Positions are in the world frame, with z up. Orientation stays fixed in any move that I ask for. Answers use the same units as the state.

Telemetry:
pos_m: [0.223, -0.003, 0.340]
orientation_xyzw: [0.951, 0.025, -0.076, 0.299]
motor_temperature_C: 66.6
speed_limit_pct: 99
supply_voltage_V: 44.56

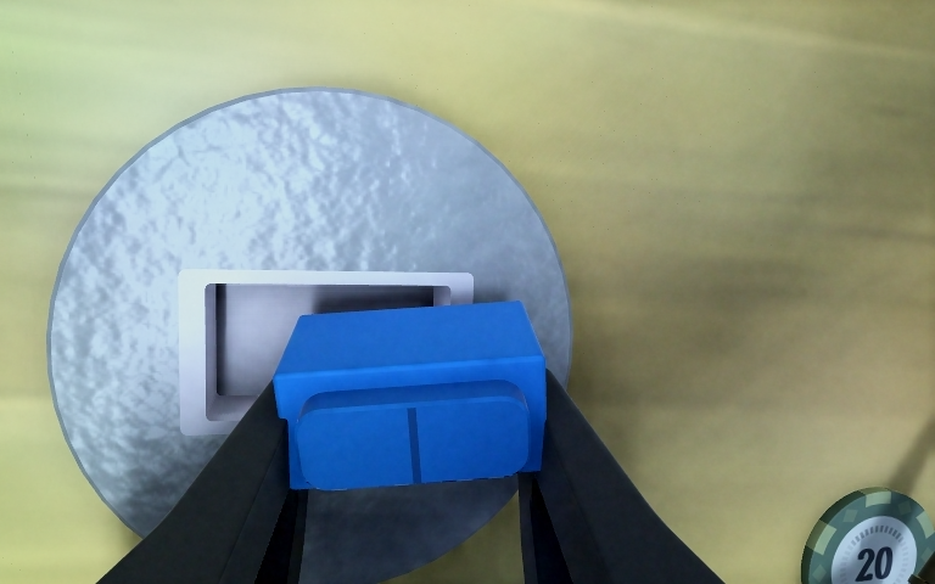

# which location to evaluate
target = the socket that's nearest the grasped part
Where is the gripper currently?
[0.223, -0.003, 0.340]
